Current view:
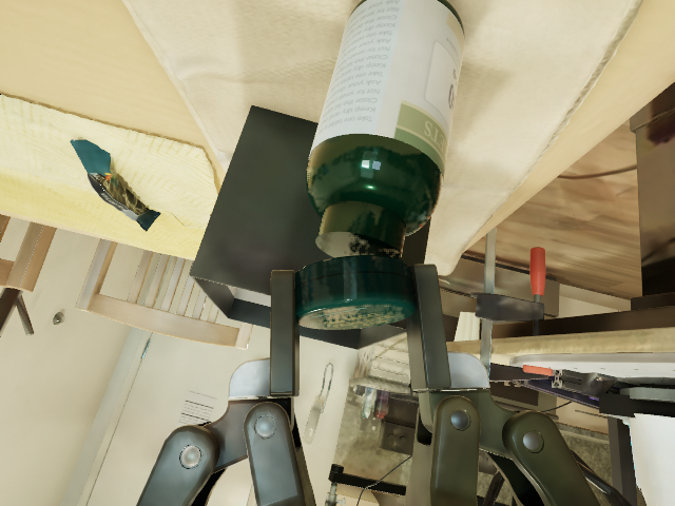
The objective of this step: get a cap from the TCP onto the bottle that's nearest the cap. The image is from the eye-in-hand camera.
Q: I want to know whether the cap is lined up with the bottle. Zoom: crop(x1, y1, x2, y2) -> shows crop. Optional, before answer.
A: crop(250, 190, 430, 370)
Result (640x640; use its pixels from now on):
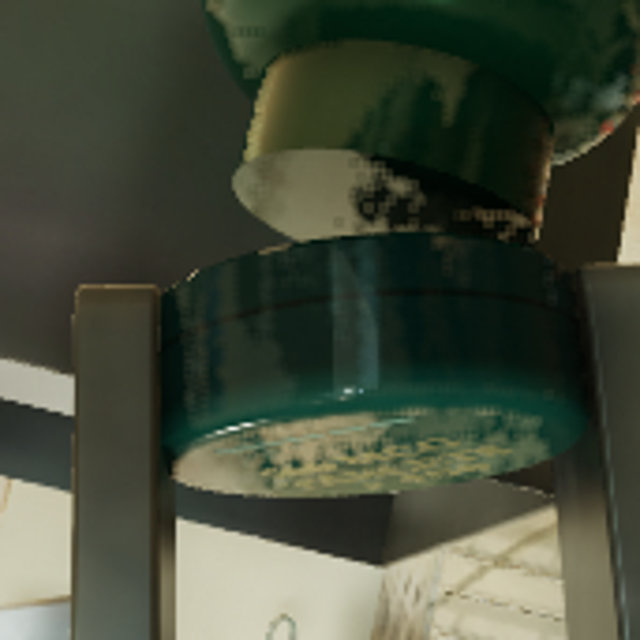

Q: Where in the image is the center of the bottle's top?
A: (382, 216)

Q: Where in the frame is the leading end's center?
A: (359, 307)

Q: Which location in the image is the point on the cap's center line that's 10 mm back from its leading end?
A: (369, 412)

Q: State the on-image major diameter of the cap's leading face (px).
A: 428 px

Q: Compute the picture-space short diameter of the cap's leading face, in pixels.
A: 132 px

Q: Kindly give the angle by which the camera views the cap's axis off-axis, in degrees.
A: 72°

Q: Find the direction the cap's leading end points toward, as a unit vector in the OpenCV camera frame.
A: [-0.07, -0.93, 0.36]

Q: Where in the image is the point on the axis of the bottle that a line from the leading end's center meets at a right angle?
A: (359, 319)

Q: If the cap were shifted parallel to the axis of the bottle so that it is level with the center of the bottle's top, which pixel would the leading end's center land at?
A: (383, 201)

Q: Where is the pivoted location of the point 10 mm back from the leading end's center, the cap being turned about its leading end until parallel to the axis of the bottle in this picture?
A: (337, 410)

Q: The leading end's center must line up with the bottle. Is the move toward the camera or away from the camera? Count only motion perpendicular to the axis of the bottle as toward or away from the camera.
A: away

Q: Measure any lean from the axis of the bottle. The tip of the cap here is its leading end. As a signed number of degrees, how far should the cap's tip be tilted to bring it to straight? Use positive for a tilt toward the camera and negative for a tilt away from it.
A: +2°

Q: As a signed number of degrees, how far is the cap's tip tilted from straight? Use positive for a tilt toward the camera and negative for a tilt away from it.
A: -2°

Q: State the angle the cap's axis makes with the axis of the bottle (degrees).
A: 17°

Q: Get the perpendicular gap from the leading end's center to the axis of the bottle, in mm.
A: 4 mm
